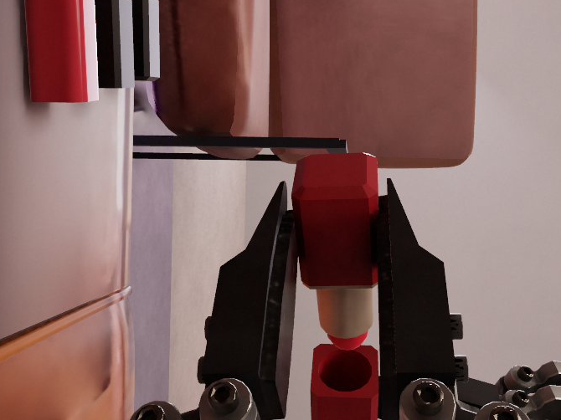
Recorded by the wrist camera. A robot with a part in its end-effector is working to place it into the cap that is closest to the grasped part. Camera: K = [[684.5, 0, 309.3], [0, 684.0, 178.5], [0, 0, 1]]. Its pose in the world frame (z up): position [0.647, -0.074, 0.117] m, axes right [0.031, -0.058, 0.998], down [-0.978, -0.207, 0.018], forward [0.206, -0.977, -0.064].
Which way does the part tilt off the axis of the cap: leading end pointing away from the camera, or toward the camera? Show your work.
If it were straight, the part would be seen about 42° from end-on
It's seen about 44° from end-on
Its tail end leans 44 - 42 = 2° away from the camera, so its leading end points toward the camera
=> Toward
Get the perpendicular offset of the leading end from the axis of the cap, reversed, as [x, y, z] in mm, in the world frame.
[3.1, -3.0, -0.9]
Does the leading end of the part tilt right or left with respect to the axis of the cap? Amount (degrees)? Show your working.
Leading end at (348, 342)
50 mm back along its center line: (337, 200)
If it were straight, that would be at (350, 204)
The difference has a component of 12.8 px left
At about 3.99 px/mm, that's 12.8 / 3.99 = 3.2 mm
Its tail end leans asin(3.2 / 50) = 4° that way, so its leading end points right
=> 4° right
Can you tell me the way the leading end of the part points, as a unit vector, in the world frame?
[-0.71, -0.70, 0.07]
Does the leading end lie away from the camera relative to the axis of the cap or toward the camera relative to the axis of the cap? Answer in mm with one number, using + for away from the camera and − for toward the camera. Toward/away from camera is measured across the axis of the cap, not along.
-4.4
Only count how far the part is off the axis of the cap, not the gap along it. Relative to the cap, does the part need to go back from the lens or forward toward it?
Back from the lens, 4.4 mm.
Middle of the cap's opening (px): (345, 369)
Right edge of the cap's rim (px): (372, 370)
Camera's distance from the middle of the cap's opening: 22.1 cm
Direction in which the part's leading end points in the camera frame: [0.08, 0.84, 0.53]
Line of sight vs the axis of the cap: 40°
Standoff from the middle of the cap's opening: 17.1 mm
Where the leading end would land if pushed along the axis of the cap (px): (347, 381)
